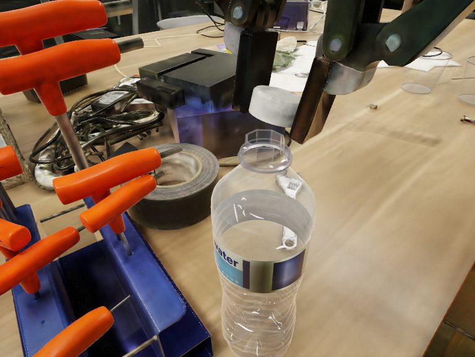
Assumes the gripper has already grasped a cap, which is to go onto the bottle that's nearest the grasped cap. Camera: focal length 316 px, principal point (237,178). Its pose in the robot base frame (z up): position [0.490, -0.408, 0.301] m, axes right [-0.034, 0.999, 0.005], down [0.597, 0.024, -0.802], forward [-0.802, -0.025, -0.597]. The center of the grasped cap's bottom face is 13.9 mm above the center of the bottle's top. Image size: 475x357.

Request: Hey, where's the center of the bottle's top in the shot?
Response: (265,138)

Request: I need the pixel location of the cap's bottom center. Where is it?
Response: (274,116)

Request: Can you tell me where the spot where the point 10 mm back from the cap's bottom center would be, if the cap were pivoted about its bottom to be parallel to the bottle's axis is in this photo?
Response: (276,96)

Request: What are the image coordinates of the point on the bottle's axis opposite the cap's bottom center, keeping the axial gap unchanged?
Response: (266,113)

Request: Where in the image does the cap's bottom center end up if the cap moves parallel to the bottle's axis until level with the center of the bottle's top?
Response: (272,141)

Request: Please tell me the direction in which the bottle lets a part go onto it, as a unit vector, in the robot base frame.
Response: [0.00, 0.00, -1.00]

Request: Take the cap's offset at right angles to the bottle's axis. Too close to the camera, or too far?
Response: Too close.

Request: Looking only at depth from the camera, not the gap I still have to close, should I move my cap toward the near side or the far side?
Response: Toward the far side.

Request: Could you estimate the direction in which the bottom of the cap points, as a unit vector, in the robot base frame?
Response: [0.13, -0.23, -0.96]

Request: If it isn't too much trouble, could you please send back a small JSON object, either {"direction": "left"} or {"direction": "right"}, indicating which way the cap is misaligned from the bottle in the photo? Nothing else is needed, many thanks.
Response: {"direction": "right"}

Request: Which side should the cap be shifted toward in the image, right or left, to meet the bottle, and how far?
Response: Left, 4.2 mm

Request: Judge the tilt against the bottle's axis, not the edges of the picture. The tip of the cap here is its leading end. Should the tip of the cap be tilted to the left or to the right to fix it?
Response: The tip should be tilted to the right.

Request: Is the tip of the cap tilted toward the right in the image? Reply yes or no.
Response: no

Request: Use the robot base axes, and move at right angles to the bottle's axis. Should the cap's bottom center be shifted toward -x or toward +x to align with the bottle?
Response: -x

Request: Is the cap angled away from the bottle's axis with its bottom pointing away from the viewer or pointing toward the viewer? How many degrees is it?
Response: 8.8° toward

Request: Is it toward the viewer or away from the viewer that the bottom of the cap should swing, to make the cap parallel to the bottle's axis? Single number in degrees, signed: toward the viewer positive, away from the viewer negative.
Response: -8.8
